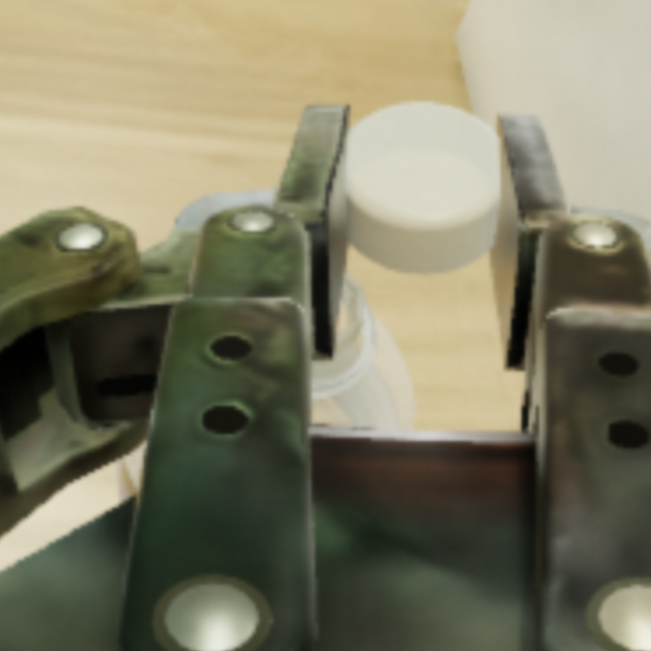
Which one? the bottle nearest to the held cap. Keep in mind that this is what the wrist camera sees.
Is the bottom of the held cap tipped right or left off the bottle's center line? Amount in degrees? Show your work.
Bottom at (421, 208)
10 mm back along its center line: (423, 162)
If it were straight, that would be at (441, 168)
The difference has a component of 18.3 px left
At about 6.93 px/mm, that's 18.3 / 6.93 = 2.6 mm
Its rear end leans asin(2.6 / 10) = 15° that way, so its bottom points right
So: right, 15°
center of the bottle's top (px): (314, 297)
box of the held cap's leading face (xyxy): [337, 149, 503, 274]
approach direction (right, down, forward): [-0.30, 0.63, 0.72]
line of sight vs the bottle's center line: 33°
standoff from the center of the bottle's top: 35.6 mm
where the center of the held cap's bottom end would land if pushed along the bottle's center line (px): (364, 322)
